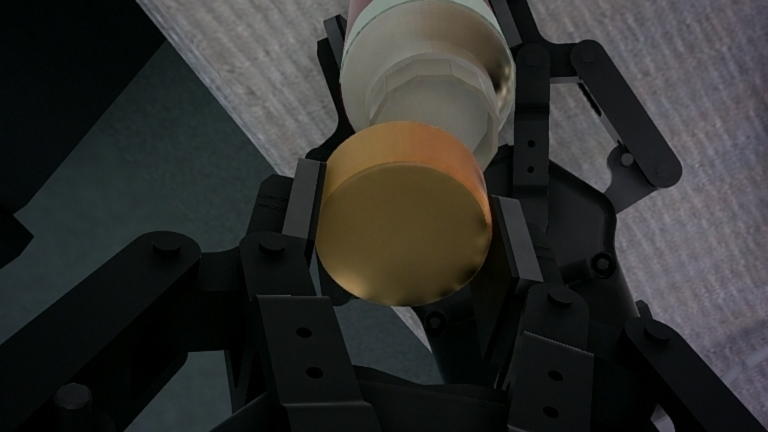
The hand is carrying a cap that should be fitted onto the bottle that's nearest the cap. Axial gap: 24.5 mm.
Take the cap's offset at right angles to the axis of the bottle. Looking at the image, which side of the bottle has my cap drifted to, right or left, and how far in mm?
Left, 9 mm

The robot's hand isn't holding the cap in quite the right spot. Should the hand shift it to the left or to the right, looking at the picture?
It should shift it to the right.

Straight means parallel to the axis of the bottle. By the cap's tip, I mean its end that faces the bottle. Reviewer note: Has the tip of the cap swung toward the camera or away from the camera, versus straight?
The tip has swung 4° toward the camera.

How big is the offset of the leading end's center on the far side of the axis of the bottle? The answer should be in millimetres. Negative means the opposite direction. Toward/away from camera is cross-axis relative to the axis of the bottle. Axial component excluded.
+5

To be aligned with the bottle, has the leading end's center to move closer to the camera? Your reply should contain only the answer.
Yes

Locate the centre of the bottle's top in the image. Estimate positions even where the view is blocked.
(434, 136)

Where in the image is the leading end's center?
(401, 196)

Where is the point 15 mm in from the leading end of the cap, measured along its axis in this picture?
(402, 230)

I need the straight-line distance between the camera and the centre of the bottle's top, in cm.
22.4 cm

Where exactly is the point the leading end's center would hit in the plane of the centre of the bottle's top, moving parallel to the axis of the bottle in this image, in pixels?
(400, 156)

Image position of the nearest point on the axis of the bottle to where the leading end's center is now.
(438, 176)

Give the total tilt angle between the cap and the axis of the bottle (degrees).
4 degrees
